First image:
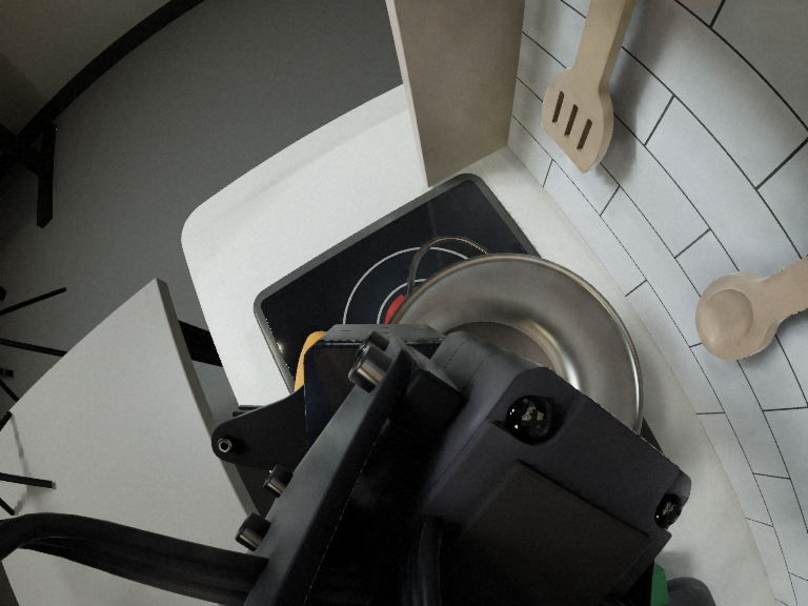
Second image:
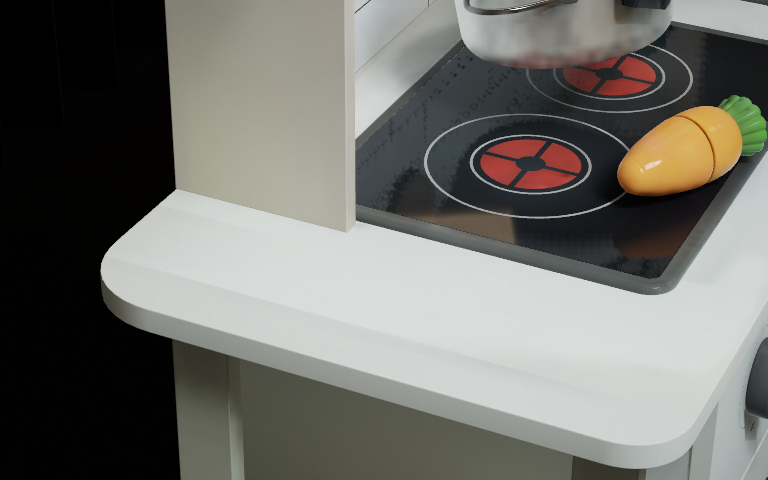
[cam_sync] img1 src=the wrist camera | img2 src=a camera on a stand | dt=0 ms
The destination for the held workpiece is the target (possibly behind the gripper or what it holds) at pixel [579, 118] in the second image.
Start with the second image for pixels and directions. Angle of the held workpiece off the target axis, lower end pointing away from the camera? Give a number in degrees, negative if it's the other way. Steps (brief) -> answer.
Lower end at [568, 40]
10 mm back along its center line: [566, 21]
If it were straight, that would be at [569, 22]
The difference has a component of 1.2 px away from the camera
At about 0.83 px/mm, that's 1.2 / 0.83 = 1.4 mm
Its rear end leans asin(1.4 / 10) = 8° that way, so its lower end points towards the camera
Answer: -8
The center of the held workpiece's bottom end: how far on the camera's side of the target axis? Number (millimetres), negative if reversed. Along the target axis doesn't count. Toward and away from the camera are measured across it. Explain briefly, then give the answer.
Lower end at [568, 40], target at [579, 118]
Gap along the axis ≈ 40.3 mm
Pushed straight on, it lands at [564, 109]
Its miss has a component of 8.7 px away from the camera
Scale that way ≈ 0.89 px/mm
Offset = 8.7 / 0.89 = 9.8 mm
Answer: -9.8
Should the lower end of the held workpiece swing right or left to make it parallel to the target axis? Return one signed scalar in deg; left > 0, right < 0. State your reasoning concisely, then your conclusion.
Lower end at [568, 40]
10 mm back along its center line: [566, 21]
If it were straight, that would be at [569, 22]
The difference has a component of 3.1 px left
At about 1.94 px/mm, that's 3.1 / 1.94 = 1.6 mm
Its rear end leans asin(1.6 / 10) = 9° that way, so its lower end points right
Answer: 9
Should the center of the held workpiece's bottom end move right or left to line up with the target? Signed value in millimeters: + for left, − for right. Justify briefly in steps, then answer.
Lower end at [568, 40], target at [579, 118]
Gap along the axis ≈ 40.3 mm
Pushed straight on, it lands at [564, 109]
Its miss has a component of 15.1 px left
Scale that way ≈ 1.91 px/mm
Offset = 15.1 / 1.91 = 7.9 mm
Answer: -7.9
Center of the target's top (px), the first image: [462, 403]
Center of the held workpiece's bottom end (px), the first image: [487, 402]
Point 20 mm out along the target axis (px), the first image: [463, 402]
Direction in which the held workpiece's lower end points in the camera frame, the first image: [-0.08, 0.29, 0.95]
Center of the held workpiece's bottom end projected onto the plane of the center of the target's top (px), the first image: [483, 403]
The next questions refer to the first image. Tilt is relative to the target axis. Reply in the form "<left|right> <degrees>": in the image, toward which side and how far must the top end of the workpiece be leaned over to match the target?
left 12
